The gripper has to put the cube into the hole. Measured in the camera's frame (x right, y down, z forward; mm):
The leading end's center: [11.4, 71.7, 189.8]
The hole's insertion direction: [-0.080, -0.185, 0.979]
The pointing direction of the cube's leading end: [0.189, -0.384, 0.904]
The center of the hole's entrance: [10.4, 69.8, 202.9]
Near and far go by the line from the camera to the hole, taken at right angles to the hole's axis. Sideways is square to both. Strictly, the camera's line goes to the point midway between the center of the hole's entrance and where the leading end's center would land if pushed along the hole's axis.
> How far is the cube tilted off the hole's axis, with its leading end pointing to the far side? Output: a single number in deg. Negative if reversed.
-8.6

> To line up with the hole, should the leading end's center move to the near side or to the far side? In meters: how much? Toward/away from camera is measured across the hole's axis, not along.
0.0006 m to the far side

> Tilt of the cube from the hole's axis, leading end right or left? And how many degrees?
17.9° right
